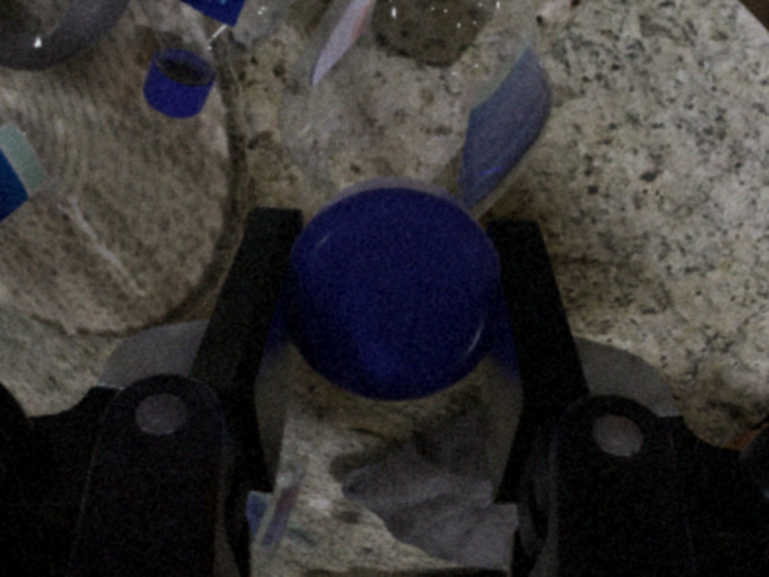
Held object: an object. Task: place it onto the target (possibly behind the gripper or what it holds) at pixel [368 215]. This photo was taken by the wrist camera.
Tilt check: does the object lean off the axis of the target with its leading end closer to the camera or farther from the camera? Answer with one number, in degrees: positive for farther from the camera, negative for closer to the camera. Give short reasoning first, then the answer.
If it were straight, the object would be seen about 39° from end-on
It's seen about 14° from end-on
Its rear end leans 39 - 14 = 25° closer to the camera, so its leading end points farther from the camera
So: 25
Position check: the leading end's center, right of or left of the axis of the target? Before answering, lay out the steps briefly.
Leading end at (393,271), target at (368,215)
Gap along the axis ≈ 11.5 mm
Pushed straight on, it lands at (405,233)
Its miss has a component of 40.6 px right
Scale that way ≈ 5.67 px/mm
Offset = 40.6 / 5.67 = 7.2 mm
So: Right
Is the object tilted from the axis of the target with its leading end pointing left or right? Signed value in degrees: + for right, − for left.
-2
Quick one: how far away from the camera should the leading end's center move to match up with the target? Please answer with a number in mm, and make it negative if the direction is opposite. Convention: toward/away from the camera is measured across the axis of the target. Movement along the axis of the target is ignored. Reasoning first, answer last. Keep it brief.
Leading end at (393,271), target at (368,215)
Gap along the axis ≈ 11.5 mm
Pushed straight on, it lands at (405,233)
Its miss has a component of 4.8 px farther from the camera
Scale that way ≈ 4.66 px/mm
Offset = 4.8 / 4.66 = 1.0 mm
So: -1.0
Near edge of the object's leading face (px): (424,180)
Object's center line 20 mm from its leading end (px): (392,307)
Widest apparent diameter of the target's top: 145 px
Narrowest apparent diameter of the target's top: 119 px
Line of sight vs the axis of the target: 34 degrees
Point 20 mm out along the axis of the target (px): (340,284)
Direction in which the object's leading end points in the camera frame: [0.00, -0.01, 1.00]
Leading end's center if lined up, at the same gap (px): (353,252)
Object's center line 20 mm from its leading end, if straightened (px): (367,358)
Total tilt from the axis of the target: 26 degrees
